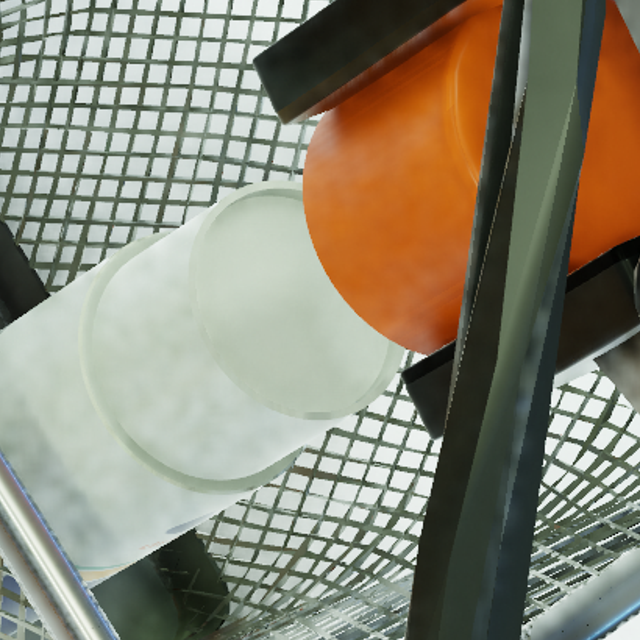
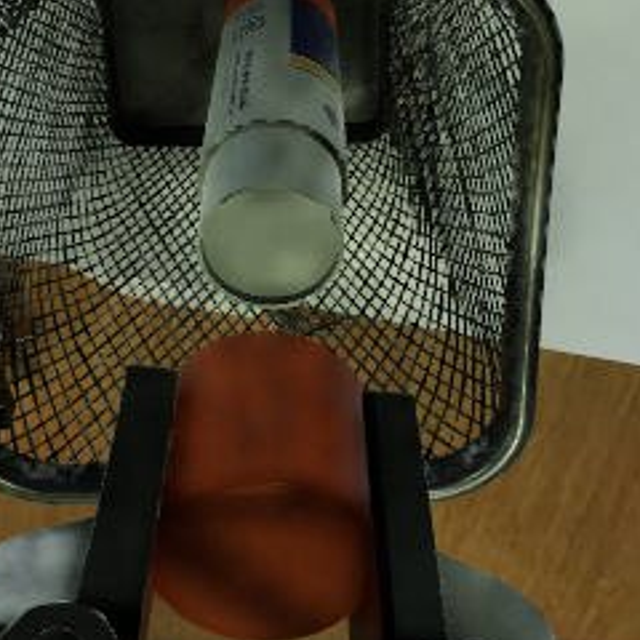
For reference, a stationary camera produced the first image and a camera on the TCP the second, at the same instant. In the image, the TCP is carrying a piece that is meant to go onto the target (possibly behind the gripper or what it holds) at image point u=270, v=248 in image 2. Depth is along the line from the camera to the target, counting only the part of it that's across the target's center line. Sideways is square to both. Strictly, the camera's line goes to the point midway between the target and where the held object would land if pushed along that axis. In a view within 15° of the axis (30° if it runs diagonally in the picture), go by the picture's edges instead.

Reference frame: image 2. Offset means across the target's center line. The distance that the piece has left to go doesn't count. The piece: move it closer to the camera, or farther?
Closer

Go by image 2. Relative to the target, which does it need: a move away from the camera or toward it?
toward

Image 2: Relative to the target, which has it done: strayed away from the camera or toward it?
away
